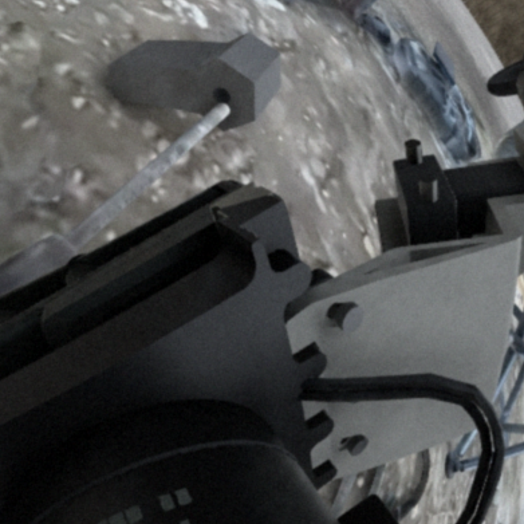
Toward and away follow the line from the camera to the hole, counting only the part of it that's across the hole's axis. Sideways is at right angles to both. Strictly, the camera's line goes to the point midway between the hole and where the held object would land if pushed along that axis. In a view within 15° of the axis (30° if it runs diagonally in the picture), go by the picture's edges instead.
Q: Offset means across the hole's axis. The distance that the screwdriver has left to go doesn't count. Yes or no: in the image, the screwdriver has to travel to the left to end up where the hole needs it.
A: Yes
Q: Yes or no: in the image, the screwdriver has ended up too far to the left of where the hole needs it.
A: No
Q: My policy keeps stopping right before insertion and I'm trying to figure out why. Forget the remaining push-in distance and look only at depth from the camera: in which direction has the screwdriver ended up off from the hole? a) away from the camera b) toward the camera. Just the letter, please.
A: a
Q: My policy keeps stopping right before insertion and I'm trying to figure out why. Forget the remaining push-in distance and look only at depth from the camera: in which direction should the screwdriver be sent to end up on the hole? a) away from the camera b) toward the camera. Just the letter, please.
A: b
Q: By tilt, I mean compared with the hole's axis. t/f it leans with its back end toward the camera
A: false
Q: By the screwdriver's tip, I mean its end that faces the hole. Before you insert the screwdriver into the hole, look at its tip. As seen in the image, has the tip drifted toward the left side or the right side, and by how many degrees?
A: The right side, 4 degrees
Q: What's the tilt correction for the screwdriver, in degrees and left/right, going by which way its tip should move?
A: 4° left
